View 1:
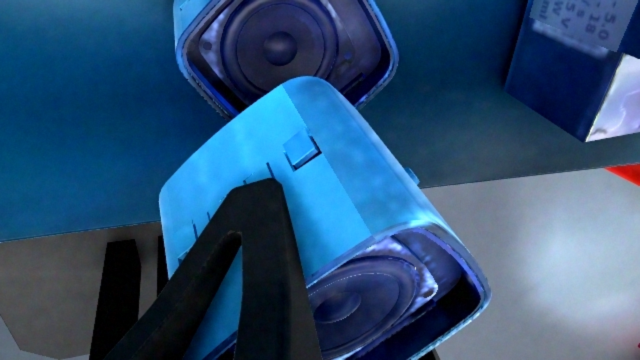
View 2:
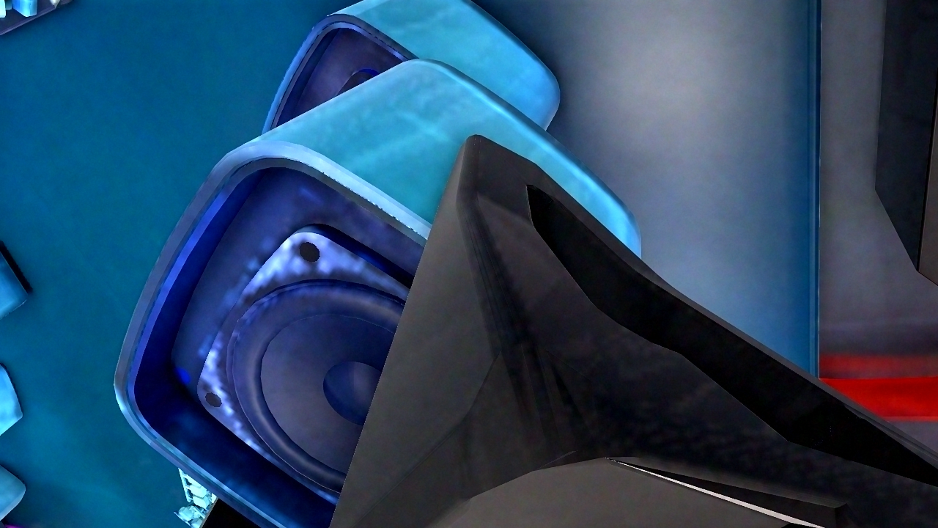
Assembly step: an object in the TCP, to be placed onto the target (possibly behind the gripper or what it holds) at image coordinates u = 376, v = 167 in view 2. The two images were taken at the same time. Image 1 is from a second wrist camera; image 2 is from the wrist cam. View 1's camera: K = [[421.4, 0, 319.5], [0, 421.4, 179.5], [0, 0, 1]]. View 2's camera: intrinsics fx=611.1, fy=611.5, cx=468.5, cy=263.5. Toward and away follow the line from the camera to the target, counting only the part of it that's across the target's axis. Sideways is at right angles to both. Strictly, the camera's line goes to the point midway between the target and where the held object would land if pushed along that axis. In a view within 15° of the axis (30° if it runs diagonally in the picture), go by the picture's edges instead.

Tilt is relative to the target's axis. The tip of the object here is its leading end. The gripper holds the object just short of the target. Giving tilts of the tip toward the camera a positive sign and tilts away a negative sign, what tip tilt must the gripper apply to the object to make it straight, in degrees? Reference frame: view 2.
+7°
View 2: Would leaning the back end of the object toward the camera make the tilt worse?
Yes
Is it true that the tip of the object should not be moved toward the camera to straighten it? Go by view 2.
No
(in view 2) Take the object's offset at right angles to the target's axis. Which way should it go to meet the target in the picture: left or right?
Left
